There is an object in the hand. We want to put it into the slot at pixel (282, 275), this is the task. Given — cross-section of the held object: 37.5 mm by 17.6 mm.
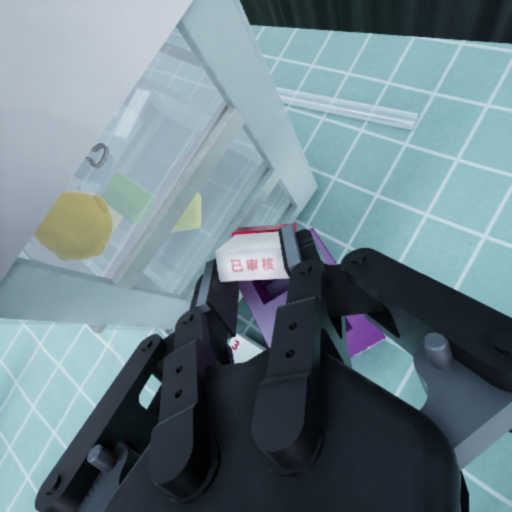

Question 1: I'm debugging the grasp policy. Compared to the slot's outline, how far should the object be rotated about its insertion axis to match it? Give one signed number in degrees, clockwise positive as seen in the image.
-30°
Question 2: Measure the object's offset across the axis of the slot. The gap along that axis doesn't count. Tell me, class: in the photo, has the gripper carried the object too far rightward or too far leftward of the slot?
It has carried it too far leftward.
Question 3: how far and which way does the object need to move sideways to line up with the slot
6.5 mm right
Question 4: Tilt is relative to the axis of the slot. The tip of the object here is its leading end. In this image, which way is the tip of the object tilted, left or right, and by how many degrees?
Left, 10 degrees
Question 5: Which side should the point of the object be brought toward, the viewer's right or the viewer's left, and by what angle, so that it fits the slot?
The viewer's right, 10°
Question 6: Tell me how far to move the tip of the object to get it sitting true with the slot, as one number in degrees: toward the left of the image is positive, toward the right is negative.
-10°
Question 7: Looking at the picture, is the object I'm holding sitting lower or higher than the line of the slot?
higher
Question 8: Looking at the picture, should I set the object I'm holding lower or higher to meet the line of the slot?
lower
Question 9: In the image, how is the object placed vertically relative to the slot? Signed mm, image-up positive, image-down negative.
+22.9 mm
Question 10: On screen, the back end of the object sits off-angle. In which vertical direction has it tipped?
Down
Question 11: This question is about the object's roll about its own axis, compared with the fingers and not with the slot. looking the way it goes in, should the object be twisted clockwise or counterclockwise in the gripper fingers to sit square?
counterclockwise
